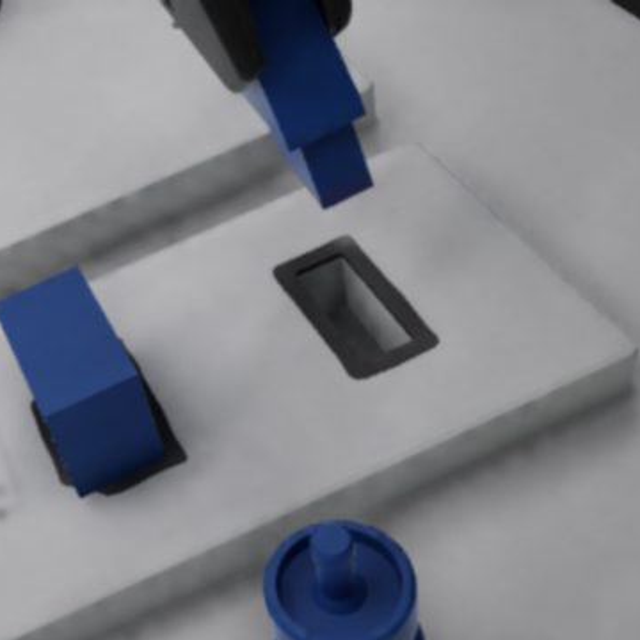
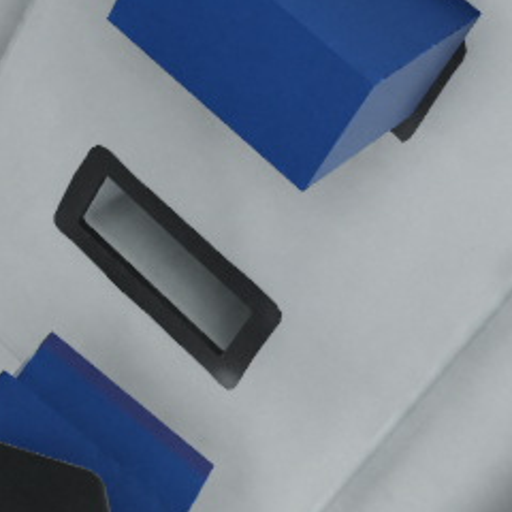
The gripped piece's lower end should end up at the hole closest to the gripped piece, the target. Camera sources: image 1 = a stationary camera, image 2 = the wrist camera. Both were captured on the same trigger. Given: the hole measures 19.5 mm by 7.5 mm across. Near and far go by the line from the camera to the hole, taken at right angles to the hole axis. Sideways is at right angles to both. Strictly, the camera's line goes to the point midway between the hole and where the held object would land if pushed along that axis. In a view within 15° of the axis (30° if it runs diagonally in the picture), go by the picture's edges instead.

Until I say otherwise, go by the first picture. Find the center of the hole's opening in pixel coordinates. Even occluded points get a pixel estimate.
x=352, y=304
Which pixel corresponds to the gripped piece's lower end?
x=323, y=168
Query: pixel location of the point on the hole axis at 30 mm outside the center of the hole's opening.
x=333, y=122
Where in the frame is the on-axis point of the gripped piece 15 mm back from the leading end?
x=284, y=65
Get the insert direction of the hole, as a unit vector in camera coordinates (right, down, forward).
[0.24, 0.65, 0.72]
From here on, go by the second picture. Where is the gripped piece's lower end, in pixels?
x=113, y=418
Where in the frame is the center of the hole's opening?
x=162, y=265
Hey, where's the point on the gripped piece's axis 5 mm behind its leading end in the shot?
x=93, y=449
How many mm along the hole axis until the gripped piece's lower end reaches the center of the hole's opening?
16.6 mm
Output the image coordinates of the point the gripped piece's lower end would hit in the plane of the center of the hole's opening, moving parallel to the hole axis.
x=218, y=337
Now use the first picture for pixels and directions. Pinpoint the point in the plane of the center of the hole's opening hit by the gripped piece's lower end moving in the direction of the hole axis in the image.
x=334, y=261
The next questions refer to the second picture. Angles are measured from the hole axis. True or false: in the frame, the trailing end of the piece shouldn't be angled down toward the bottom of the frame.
True
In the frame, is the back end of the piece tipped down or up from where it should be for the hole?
down
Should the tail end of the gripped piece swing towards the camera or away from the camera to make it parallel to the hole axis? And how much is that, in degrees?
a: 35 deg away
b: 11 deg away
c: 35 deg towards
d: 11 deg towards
b
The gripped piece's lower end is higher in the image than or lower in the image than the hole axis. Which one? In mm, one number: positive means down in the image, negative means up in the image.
+8.6
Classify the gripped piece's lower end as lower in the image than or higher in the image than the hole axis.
lower
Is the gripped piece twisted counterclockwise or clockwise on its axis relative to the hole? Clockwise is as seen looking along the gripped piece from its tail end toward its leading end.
clockwise
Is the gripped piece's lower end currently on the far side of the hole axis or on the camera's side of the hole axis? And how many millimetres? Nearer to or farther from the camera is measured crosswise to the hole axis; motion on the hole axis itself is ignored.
0.2 mm to the camera's side
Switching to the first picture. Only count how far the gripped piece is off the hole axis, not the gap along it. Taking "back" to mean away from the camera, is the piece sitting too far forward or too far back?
too far back
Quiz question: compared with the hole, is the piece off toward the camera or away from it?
Away from it
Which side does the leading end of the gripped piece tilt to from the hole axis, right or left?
right
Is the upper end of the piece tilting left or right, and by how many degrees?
Left, 12 degrees
